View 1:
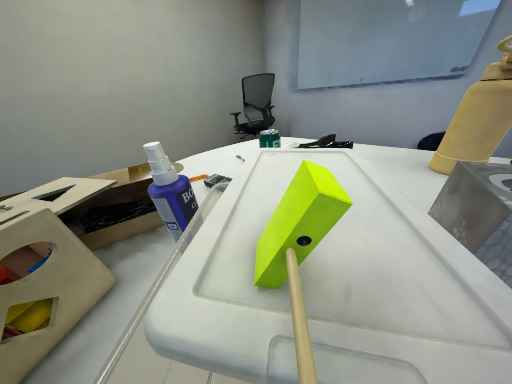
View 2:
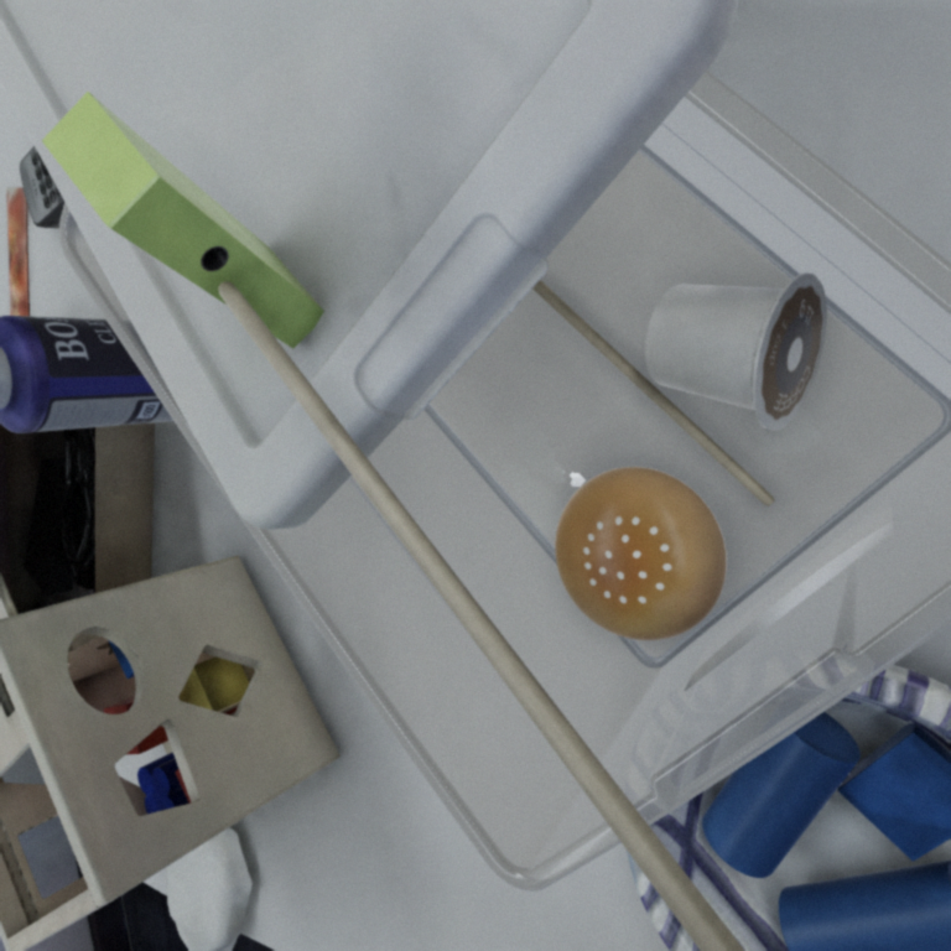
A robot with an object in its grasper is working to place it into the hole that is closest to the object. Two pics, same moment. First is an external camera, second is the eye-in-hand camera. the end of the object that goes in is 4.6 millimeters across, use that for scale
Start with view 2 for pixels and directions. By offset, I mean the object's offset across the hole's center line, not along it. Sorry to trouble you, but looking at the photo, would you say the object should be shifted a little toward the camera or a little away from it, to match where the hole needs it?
toward
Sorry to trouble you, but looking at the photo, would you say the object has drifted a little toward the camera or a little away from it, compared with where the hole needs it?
away
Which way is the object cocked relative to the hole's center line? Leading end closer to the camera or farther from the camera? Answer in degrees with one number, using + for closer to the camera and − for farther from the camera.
-2
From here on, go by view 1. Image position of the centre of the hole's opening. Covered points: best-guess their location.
(304, 240)
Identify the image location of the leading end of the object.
(290, 250)
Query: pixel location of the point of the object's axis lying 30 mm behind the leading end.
(300, 325)
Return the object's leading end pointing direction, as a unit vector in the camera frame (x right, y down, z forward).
[0.07, -0.50, 0.86]
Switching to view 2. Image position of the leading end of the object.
(224, 286)
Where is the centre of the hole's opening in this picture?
(214, 259)
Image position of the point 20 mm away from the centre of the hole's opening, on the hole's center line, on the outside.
(258, 311)
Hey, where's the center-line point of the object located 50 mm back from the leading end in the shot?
(329, 426)
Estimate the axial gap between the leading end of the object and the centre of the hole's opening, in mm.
2 mm
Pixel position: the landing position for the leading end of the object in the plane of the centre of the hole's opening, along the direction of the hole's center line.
(221, 282)
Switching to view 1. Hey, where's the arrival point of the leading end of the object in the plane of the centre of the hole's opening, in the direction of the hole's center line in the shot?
(289, 247)
